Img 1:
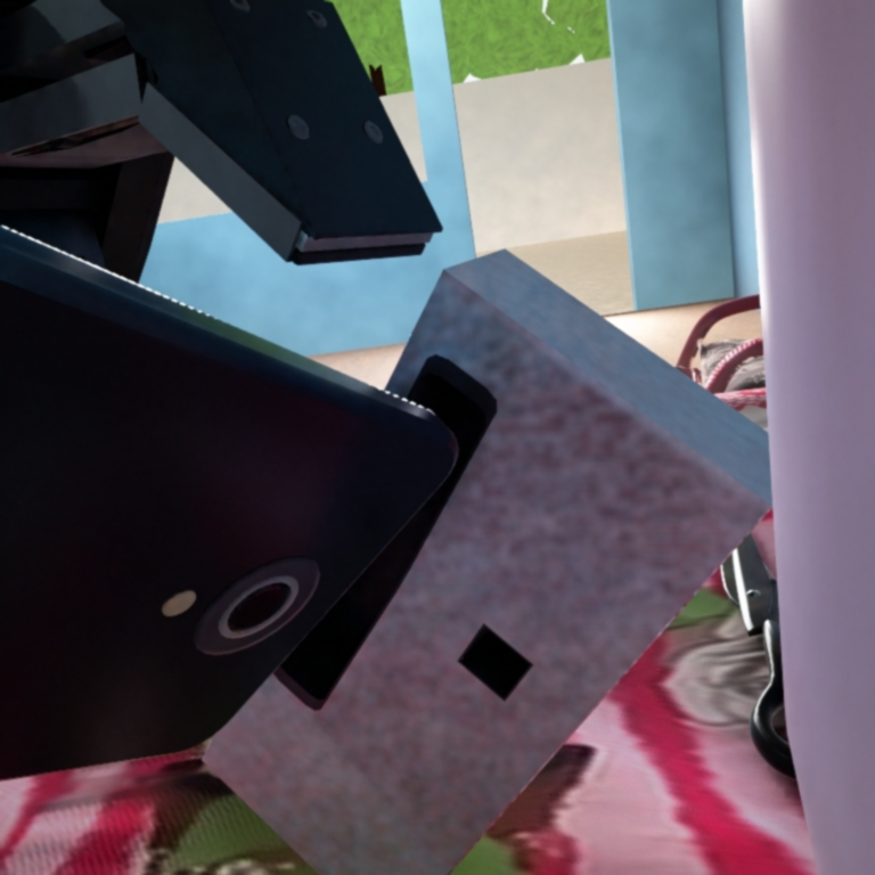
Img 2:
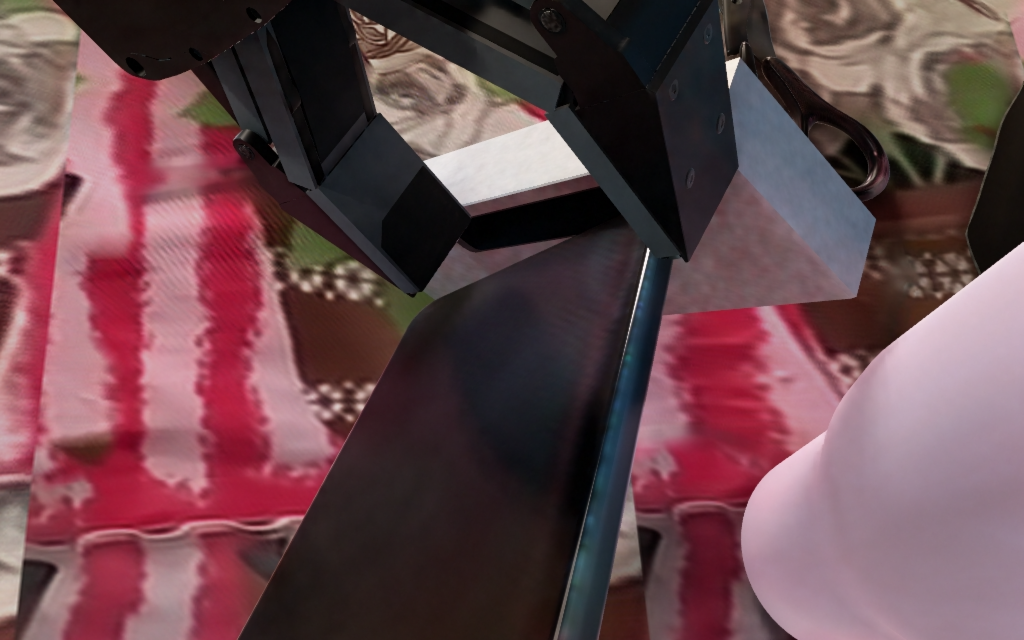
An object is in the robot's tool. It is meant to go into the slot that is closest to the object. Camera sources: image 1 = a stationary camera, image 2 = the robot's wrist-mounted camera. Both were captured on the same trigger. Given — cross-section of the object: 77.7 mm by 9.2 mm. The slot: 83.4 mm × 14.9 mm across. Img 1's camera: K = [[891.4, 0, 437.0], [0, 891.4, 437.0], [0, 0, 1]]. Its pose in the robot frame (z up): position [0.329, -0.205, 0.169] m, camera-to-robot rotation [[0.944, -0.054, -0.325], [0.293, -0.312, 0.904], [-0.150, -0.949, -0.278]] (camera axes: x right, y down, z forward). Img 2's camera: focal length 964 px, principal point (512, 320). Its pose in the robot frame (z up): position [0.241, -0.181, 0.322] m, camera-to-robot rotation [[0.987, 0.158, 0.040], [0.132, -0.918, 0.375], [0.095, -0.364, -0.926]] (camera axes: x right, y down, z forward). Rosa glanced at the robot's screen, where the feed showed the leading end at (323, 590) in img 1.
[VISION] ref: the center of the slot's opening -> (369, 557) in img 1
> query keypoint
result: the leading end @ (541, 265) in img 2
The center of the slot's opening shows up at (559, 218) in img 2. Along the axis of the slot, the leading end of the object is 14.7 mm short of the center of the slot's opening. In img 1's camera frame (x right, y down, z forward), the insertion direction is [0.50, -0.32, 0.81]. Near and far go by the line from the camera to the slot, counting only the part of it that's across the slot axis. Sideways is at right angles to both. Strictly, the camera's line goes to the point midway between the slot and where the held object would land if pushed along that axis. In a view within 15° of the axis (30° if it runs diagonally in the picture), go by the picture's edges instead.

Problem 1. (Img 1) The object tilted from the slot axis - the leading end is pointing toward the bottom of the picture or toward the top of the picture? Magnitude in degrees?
23° down
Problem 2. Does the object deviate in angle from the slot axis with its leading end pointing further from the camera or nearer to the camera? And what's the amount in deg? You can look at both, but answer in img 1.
19° further
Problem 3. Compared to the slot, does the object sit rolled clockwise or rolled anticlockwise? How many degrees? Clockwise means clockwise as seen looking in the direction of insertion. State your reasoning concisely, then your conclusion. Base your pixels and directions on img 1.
Across its leading end, its midline runs from (210, 718) to (448, 450)
Matched to the slot, that would run from (214, 725) to (442, 444)
So it's rolled about 3° clockwise
=> 3° clockwise
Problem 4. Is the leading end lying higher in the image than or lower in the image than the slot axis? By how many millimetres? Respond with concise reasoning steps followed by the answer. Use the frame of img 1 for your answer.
Leading end at (323, 590), slot at (369, 557)
Gap along the axis ≈ 14.7 mm
Pushed straight in, it lands at (369, 556)
Its miss has a component of 1.0 px toward the top of the picture
Scale that way ≈ 5.21 px/mm
Offset = 1.0 / 5.21 = 0.2 mm
=> 0.2 mm higher
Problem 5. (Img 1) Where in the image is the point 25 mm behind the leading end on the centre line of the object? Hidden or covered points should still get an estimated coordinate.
(227, 583)
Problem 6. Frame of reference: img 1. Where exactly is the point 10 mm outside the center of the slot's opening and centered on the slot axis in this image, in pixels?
(338, 580)
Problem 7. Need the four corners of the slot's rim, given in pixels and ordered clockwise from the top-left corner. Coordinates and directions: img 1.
(426, 366), (495, 418), (324, 707), (274, 662)
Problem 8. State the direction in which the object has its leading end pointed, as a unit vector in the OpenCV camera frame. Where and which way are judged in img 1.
[0.49, 0.19, 0.85]
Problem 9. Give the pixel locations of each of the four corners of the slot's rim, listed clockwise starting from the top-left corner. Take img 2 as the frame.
(443, 224), (666, 172), (704, 210), (479, 252)
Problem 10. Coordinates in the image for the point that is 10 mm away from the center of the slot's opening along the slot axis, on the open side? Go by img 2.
(546, 250)
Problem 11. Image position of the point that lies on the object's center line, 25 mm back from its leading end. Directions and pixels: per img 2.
(518, 322)
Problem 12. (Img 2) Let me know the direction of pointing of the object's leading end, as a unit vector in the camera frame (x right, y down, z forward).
[0.24, -0.58, 0.78]
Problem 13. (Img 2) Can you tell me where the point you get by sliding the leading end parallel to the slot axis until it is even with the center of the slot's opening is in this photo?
(560, 217)
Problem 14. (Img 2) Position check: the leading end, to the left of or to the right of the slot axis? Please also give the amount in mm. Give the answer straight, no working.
0.1 mm right
